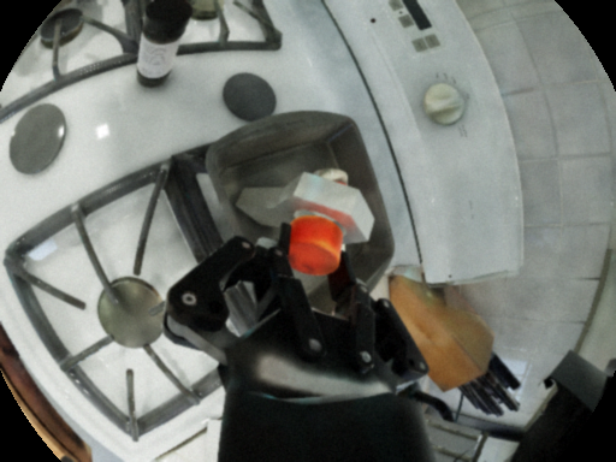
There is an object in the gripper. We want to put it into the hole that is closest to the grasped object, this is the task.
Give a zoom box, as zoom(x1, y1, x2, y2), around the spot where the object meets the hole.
zoom(250, 170, 380, 300)
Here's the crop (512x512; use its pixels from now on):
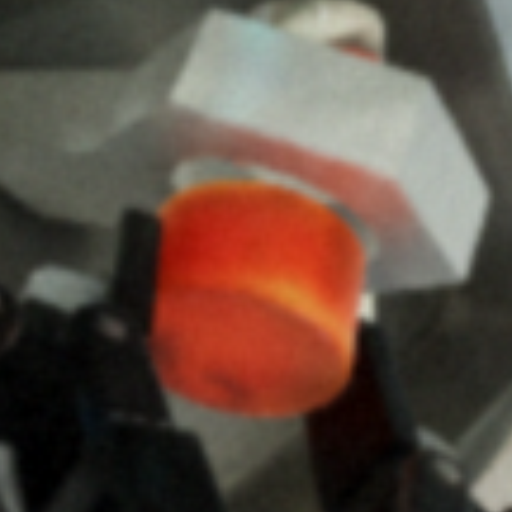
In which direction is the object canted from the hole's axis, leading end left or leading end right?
Left
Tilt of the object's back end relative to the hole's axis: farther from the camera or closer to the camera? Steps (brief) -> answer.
If it were straight, the object would be seen about 73° from end-on
It's seen about 52° from end-on
Its back end leans 73 - 52 = 21° closer to the camera, so its leading end points farther from the camera
Answer: Closer
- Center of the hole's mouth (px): (274, 216)
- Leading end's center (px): (257, 254)
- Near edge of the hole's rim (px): (289, 176)
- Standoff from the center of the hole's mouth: 9.0 mm
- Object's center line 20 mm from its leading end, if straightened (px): (219, 347)
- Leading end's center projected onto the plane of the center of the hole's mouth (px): (273, 214)
